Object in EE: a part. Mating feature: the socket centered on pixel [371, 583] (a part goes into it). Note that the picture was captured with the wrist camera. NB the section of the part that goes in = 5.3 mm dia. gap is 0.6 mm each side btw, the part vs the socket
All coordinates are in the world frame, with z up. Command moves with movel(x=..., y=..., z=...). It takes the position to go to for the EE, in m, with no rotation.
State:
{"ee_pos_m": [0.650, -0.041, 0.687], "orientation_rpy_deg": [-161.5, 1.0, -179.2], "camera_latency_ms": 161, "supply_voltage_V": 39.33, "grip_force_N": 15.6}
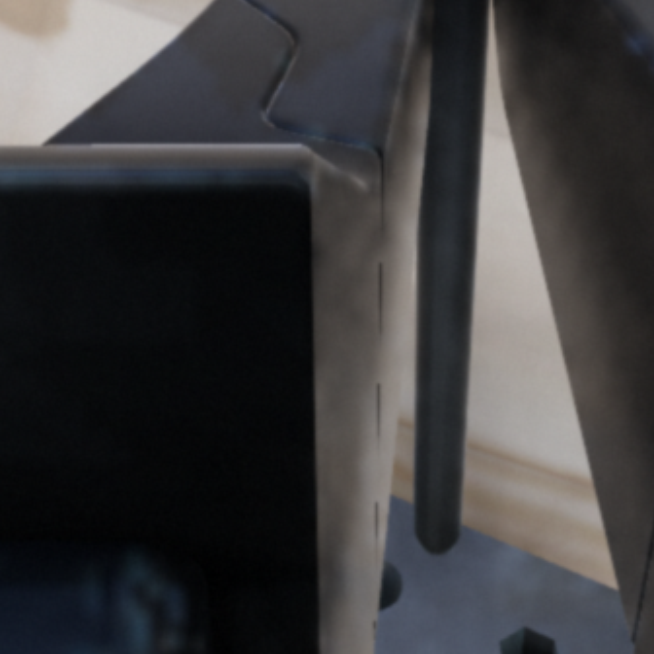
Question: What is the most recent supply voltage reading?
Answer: 39.33 V

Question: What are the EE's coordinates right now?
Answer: [0.650, -0.041, 0.687]

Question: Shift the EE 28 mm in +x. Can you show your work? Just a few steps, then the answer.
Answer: Now at [0.650, -0.041, 0.687]
Move by [0.028, 0.000, 0.000]
x: 0.650 + 0.028 = 0.678
y: -0.041 + 0.000 = -0.041
z: 0.687 + 0.000 = 0.687
So: movel(x=0.678, y=-0.041, z=0.687)
